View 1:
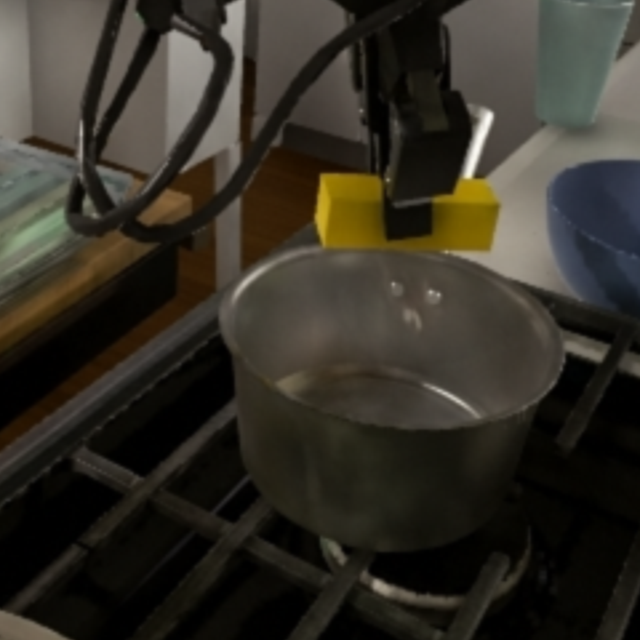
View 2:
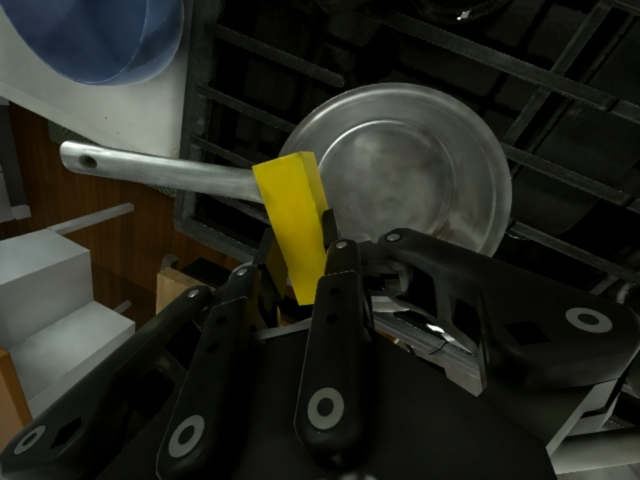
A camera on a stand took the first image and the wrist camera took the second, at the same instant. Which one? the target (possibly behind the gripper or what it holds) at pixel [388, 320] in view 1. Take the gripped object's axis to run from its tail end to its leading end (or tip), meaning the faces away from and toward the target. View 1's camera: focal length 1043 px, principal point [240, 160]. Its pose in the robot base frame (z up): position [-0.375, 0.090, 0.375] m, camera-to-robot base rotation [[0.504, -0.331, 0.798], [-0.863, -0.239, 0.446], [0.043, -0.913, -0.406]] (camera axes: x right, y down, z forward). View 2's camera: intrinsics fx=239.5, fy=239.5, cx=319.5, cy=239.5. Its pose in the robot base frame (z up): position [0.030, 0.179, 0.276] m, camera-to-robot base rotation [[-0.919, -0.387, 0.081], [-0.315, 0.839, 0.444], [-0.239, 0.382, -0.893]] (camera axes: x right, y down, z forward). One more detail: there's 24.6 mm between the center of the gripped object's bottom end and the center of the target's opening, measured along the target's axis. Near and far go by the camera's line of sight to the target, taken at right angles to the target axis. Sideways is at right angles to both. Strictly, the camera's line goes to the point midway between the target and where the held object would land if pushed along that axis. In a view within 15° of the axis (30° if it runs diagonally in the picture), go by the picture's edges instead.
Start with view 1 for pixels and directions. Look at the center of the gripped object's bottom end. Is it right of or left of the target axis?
right
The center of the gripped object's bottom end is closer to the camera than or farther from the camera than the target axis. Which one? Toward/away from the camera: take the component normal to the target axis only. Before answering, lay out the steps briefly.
View 1: leading end at [401, 236], target at [388, 320]
View 2: leading end at [311, 223], target at [374, 218]
Let g be the gap along the axis, d the offset away from view 1's camera, and s the offset to the right in view 1
s ≈ 1.5 mm
In view 1 it looks 40.6 mm out along the axis: 0.85 g + 0.53 d = 40.6
In view 2 it looks -37.2 mm across the axis (right is positive): -1.0 d - 0.03 s = -37.2
Solving: g = 24.6 mm, d = 37.2 mm
Answer: farther
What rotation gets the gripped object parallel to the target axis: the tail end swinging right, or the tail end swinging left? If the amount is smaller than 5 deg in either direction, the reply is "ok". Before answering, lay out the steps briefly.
Leading end at [401, 236]
10 mm back along its center line: [404, 218]
If it were straight, that would be at [403, 217]
The difference has a component of 0.9 px right
At about 2.13 px/mm, that's 0.9 / 2.13 = 0.4 mm
Its tail end leans asin(0.4 / 10) = 2° that way, so its leading end points left
Answer: ok
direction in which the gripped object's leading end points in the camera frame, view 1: [-0.08, 0.89, 0.44]
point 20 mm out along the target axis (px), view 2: [373, 228]
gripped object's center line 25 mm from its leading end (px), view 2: [300, 237]
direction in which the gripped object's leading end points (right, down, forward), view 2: [0.21, -0.34, 0.92]
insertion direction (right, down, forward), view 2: [0.24, -0.38, 0.89]
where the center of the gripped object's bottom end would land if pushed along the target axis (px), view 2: [321, 212]
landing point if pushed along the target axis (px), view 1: [396, 280]
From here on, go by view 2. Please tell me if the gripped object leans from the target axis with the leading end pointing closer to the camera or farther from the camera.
farther
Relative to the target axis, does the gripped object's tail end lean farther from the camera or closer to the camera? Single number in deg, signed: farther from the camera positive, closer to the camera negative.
-3
